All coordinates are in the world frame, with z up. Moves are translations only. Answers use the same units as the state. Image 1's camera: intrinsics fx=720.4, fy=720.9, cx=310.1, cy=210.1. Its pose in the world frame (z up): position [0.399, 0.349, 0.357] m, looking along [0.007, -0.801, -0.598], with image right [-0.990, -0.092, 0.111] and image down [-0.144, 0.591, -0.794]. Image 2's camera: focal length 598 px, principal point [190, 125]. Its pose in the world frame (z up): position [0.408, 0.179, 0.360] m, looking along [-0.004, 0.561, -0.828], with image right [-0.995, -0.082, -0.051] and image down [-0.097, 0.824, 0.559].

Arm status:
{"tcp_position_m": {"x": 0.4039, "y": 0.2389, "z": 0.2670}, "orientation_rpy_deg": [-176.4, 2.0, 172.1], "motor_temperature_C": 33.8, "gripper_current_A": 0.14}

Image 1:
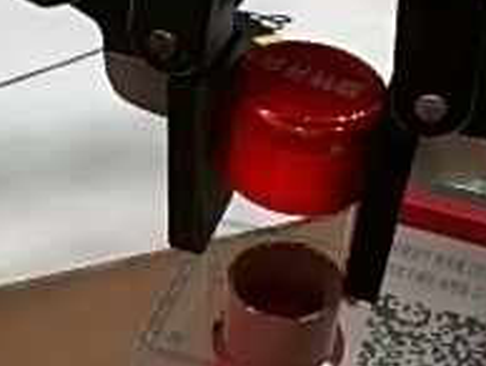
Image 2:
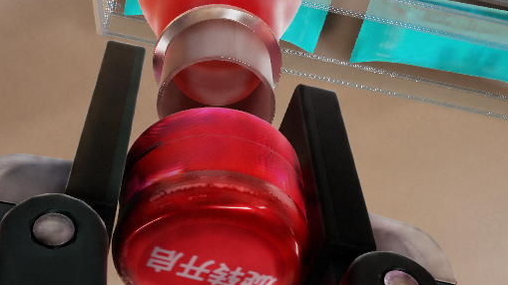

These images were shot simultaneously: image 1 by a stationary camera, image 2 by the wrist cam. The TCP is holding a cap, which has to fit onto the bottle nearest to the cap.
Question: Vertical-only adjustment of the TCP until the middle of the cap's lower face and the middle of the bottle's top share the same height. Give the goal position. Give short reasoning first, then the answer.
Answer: Now at {"x": 0.4039, "y": 0.2389, "z": 0.2670}
Move by {"x": 0.0000, "y": 0.0000, "z": -0.0247}
x: 0.4039 + 0.0000 = 0.4039
y: 0.2389 + 0.0000 = 0.2389
z: 0.2670 - 0.0247 = 0.2423
=> {"x": 0.4039, "y": 0.2389, "z": 0.2423}
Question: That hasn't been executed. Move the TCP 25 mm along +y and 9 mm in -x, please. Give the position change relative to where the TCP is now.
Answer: {"x": -0.0090, "y": 0.0250, "z": 0.0000}
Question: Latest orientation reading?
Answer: [-176.4, 2.0, 172.1]
